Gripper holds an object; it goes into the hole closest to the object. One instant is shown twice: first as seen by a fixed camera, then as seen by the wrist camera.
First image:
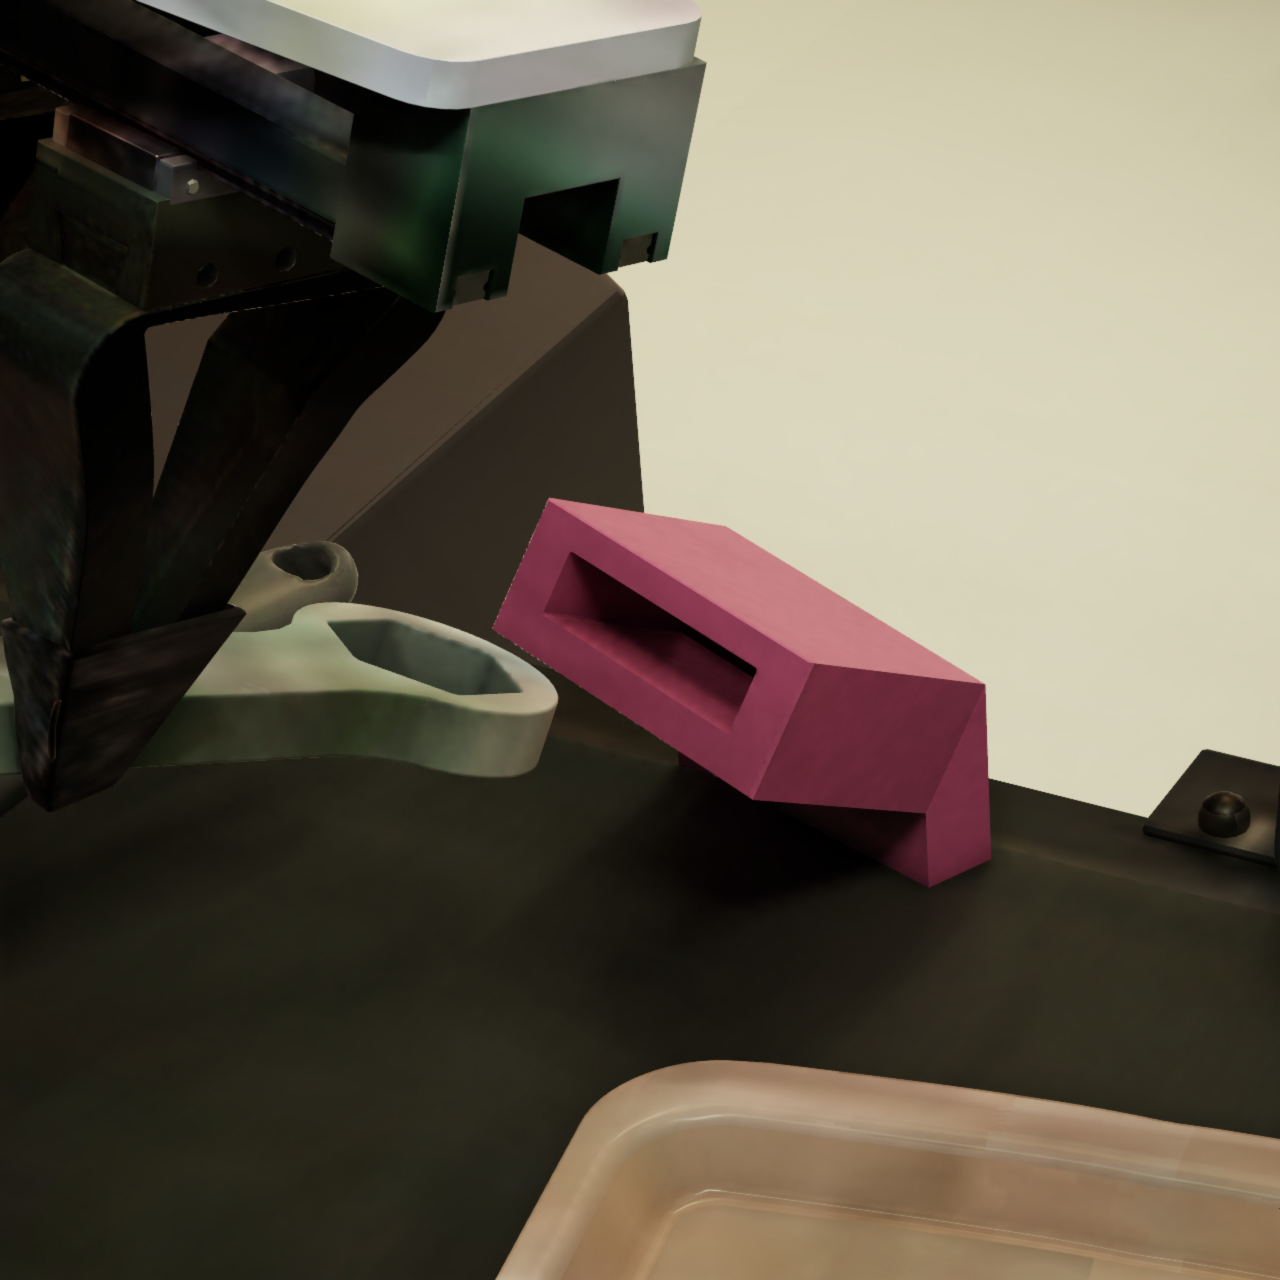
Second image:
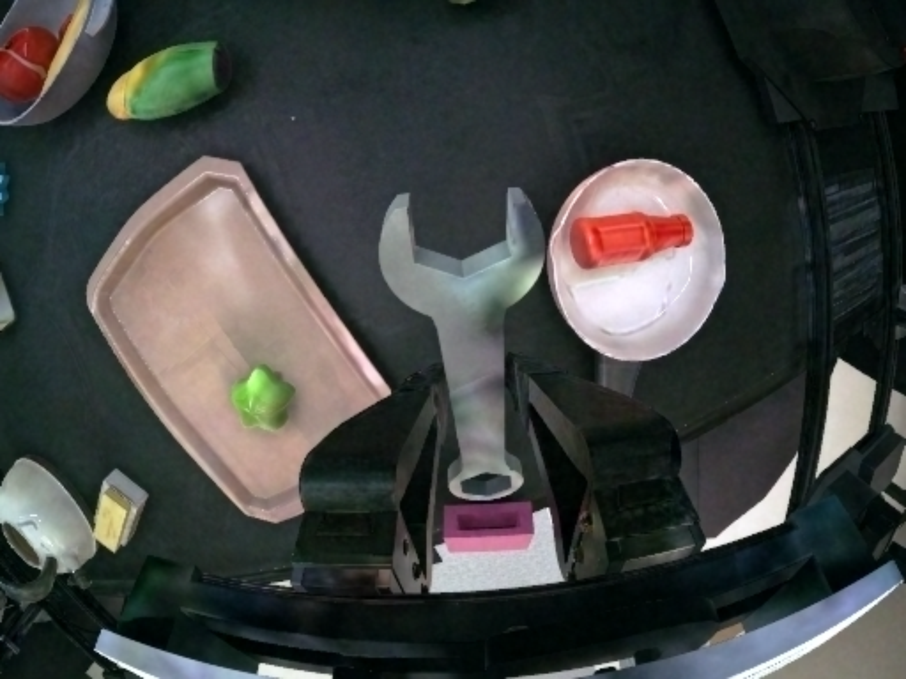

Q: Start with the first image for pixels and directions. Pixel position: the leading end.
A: [503, 685]
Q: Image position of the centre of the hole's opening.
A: [648, 641]
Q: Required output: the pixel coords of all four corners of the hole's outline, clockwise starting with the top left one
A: [570, 550], [757, 668], [728, 734], [542, 614]
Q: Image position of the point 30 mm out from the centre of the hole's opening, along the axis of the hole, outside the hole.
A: [514, 624]
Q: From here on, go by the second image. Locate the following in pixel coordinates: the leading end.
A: [486, 492]
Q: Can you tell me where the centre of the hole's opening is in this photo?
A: [488, 521]
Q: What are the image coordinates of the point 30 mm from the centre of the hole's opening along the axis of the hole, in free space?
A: [488, 505]
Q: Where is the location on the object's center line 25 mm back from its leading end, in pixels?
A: [485, 471]
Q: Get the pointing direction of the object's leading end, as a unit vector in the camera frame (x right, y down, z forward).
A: [0.10, 0.72, 0.69]
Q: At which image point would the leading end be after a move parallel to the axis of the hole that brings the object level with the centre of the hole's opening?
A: [486, 507]
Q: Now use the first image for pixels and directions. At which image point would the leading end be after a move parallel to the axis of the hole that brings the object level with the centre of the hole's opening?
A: [627, 698]
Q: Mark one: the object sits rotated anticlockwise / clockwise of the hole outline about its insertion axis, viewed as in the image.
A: anticlockwise
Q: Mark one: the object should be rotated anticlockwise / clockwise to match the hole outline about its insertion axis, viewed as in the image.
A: clockwise
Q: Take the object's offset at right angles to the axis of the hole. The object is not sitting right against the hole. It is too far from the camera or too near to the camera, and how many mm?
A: Too far from the camera, by 2.5 mm.
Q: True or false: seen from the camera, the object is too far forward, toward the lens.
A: False
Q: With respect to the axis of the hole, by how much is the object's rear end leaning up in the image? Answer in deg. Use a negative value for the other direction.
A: -5
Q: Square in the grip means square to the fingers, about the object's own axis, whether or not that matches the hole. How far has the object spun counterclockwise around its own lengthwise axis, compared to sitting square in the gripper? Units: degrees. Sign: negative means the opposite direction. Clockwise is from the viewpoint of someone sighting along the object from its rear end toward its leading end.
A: +1
